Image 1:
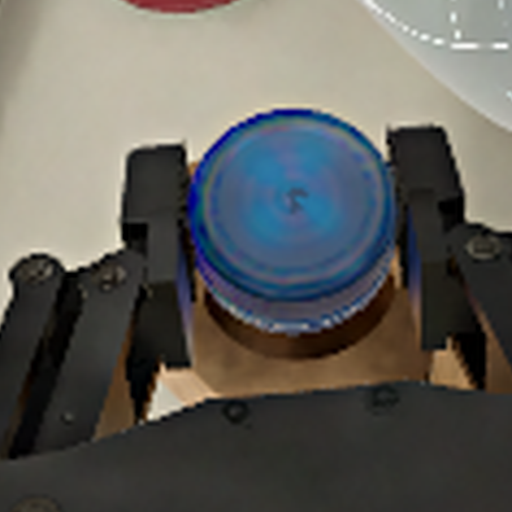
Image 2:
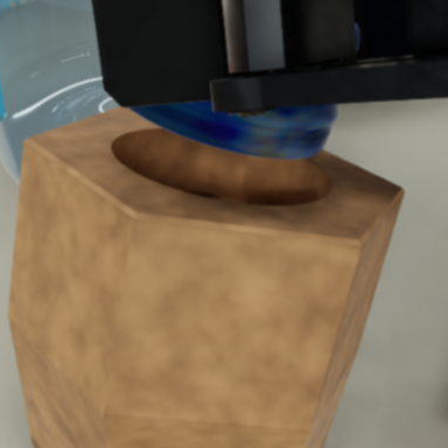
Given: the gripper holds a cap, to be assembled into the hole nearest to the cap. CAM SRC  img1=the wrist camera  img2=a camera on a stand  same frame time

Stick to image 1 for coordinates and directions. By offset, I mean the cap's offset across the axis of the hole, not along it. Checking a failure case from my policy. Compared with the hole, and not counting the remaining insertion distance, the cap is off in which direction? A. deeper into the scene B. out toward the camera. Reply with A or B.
A
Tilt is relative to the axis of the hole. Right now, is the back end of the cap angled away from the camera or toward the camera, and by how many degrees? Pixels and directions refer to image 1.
Toward the camera, 6 degrees
